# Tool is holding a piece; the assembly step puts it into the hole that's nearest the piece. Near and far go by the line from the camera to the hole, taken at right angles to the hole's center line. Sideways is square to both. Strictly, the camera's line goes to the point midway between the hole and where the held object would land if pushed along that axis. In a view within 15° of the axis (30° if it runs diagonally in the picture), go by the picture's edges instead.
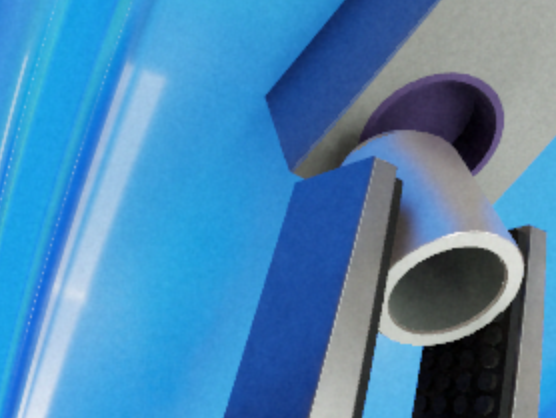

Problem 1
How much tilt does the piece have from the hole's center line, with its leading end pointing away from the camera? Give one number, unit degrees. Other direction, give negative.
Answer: 3
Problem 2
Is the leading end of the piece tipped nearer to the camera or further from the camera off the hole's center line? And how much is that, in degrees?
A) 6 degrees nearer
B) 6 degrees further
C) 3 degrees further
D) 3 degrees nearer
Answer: C
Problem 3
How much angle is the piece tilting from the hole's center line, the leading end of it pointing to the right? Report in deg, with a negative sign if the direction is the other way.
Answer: 1
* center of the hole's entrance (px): (433, 140)
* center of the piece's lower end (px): (392, 176)
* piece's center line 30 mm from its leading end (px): (446, 288)
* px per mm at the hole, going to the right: 5.3
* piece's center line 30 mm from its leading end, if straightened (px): (454, 291)
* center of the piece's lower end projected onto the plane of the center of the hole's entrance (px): (386, 164)
